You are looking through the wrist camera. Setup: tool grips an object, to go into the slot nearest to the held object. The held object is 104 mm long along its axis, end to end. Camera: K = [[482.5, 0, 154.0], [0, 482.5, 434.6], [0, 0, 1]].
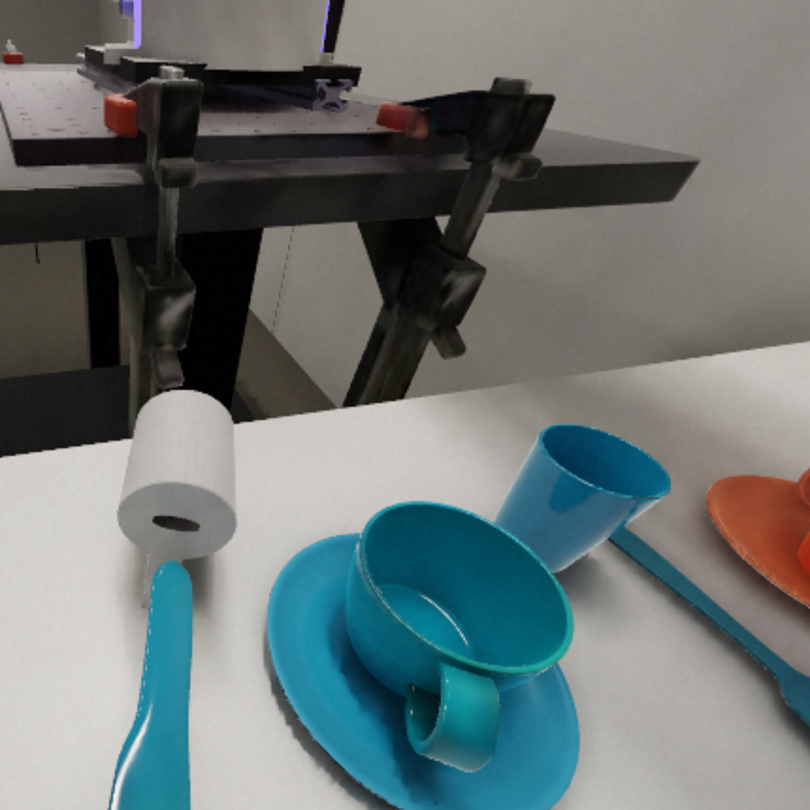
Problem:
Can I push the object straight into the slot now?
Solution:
Not yet. Swing the object's back end 5 degrees farther from the camera, pivoting on its leading end. Move the object 5.4 mm closer to the camera. Then slide it straight in.
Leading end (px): (173, 562)
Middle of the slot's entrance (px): (176, 523)
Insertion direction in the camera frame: [0.10, -0.64, 0.76]
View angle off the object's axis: 50 degrees
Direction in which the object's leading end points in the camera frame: [0.08, -0.58, 0.81]
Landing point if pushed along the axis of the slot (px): (175, 534)
